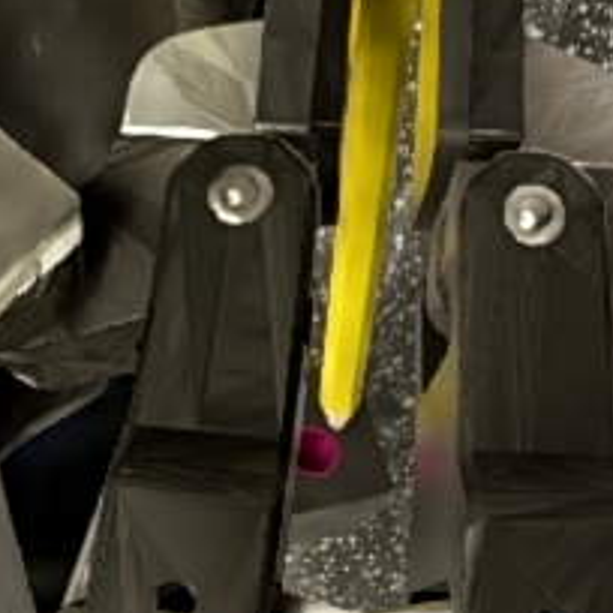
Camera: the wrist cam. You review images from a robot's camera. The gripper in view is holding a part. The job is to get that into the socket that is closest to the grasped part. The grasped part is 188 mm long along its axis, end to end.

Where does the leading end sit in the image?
(335, 432)
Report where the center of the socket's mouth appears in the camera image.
(313, 451)
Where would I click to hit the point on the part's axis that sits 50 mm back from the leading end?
(355, 274)
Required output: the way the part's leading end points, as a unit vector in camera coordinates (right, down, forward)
[-0.02, 0.68, 0.73]
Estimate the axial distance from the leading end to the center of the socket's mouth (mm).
5.9 mm
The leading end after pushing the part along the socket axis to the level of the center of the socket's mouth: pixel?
(327, 443)
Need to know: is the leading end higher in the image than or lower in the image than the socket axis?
higher
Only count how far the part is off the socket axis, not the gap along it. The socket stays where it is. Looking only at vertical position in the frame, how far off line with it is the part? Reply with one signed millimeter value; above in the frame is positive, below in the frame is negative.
+2.0 mm
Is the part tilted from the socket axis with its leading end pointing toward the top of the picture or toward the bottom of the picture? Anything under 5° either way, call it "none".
down
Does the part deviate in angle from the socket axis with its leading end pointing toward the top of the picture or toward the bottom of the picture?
down
